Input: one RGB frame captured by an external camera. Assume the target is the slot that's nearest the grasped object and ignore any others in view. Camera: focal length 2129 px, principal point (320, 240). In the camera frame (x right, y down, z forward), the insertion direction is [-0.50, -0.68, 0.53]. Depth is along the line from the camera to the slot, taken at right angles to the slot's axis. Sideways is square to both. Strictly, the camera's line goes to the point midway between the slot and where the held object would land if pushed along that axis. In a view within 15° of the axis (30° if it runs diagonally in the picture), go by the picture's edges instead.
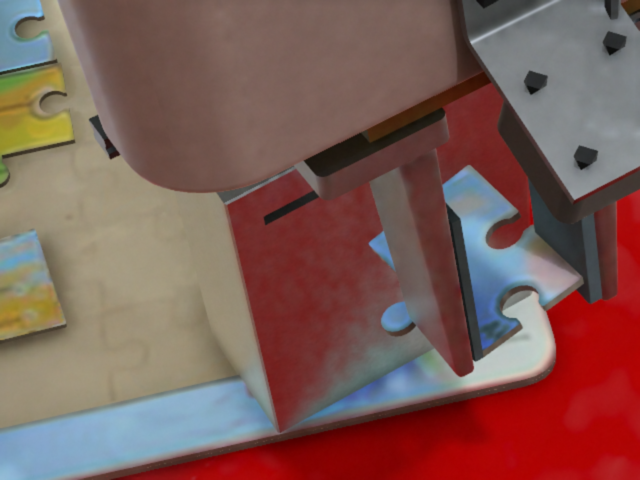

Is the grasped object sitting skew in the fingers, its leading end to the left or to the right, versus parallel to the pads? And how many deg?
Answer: 1° right
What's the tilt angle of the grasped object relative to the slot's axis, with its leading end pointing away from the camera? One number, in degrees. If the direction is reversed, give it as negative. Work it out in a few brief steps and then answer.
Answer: If it were straight, the grasped object would be seen about 58° from end-on
It's seen about 42° from end-on
Its tail end leans 58 - 42 = 16° nearer to the camera, so its leading end points further from the camera
=> 16
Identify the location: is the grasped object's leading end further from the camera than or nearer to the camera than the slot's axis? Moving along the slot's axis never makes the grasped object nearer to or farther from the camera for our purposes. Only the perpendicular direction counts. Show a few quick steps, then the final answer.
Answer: Leading end at (419, 203), slot at (324, 189)
Gap along the axis ≈ 13.2 mm
Pushed straight in, it lands at (389, 165)
Its miss has a component of 20.2 px further from the camera
Scale that way ≈ 2.37 px/mm
Offset = 20.2 / 2.37 = 8.5 mm
=> further
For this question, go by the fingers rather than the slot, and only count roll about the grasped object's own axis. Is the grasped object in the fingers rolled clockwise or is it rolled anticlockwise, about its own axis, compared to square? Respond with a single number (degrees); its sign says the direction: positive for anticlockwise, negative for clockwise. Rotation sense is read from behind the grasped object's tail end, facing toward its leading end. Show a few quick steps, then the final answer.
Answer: Across its leading end, its midline runs from (368, 241) to (470, 166)
Square in the fingers, that would run from (363, 231) to (474, 176)
So it's rolled about 13° anticlockwise
=> 13
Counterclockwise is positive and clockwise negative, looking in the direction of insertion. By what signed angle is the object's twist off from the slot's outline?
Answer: +11°
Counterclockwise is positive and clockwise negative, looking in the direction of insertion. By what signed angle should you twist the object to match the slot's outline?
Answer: -11°
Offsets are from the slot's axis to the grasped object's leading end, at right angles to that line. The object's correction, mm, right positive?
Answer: -15.5 mm
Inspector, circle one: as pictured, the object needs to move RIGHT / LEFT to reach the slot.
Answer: Left
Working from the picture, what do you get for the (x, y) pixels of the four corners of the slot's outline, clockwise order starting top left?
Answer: (263, 216), (382, 154), (383, 163), (265, 225)
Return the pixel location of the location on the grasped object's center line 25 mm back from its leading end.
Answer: (472, 259)
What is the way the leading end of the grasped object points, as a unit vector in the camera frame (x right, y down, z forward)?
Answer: [-0.43, -0.50, 0.75]
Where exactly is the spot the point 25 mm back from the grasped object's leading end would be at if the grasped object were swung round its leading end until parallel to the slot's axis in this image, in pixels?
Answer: (478, 279)
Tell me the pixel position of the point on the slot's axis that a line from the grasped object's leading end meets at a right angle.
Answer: (353, 229)
